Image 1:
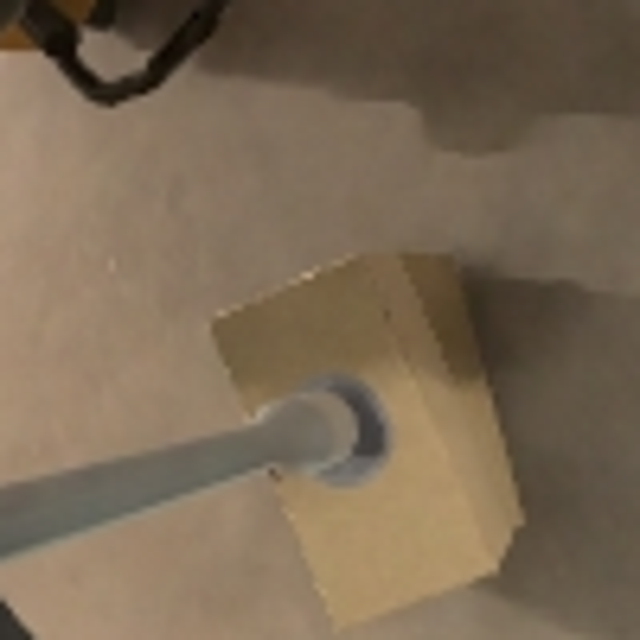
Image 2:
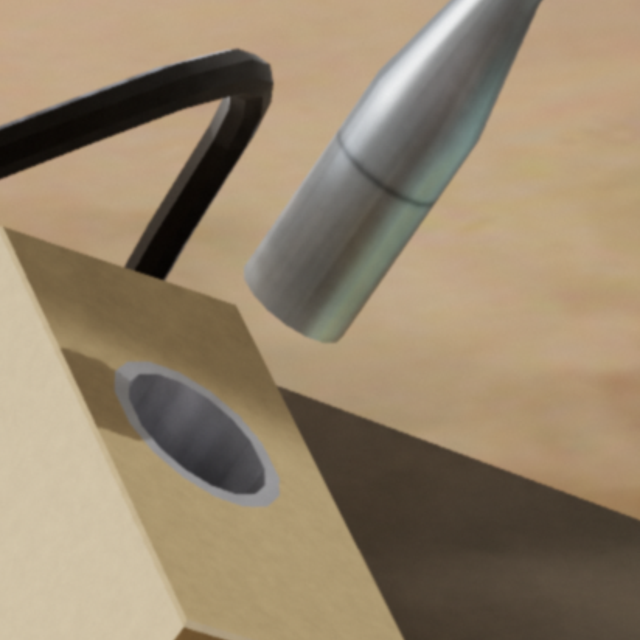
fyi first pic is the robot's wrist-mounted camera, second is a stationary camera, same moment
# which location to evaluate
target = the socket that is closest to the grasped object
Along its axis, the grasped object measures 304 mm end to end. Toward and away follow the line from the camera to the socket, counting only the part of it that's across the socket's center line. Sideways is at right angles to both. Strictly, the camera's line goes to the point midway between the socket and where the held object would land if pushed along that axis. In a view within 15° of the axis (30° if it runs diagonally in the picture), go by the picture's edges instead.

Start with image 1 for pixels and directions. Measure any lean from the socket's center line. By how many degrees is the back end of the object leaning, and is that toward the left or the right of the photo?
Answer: 2°, toward the left.
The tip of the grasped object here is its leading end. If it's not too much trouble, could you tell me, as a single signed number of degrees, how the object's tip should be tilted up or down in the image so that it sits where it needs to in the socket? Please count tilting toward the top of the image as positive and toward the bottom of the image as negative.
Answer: +4°
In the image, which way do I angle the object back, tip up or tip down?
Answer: Tip up
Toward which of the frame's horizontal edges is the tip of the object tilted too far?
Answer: Toward the bottom edge
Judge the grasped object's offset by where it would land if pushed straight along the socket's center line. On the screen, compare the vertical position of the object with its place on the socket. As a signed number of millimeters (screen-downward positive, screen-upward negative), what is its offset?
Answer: -2.8 mm
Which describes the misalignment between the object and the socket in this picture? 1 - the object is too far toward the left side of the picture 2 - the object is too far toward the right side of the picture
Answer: 2
